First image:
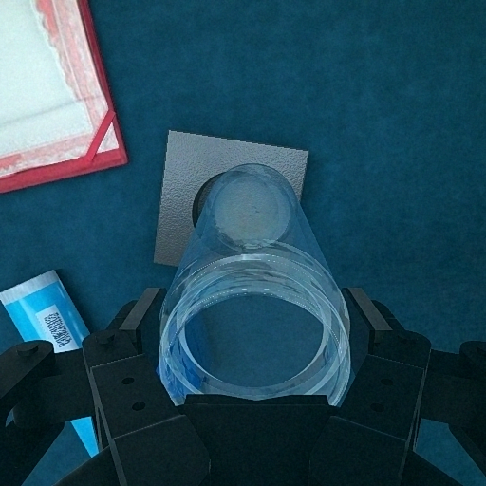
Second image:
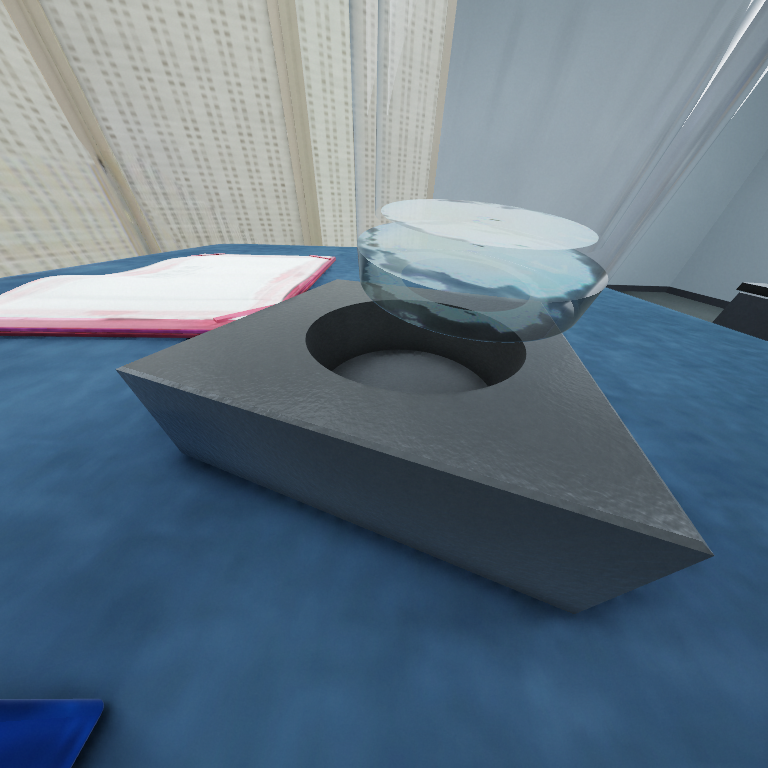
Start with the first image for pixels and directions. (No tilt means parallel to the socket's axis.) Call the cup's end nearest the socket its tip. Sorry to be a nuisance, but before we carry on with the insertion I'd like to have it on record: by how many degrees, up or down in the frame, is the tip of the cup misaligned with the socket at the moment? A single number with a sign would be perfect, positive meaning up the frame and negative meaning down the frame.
+9.6°
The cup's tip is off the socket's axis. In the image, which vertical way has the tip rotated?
Up
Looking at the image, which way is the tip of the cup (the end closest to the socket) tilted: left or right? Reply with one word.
left
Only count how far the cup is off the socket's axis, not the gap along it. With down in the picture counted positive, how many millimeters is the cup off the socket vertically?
-8.0 mm
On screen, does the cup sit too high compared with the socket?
Yes
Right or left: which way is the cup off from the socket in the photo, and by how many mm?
Right, 14.2 mm
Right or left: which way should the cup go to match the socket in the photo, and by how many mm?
Left, 14.2 mm
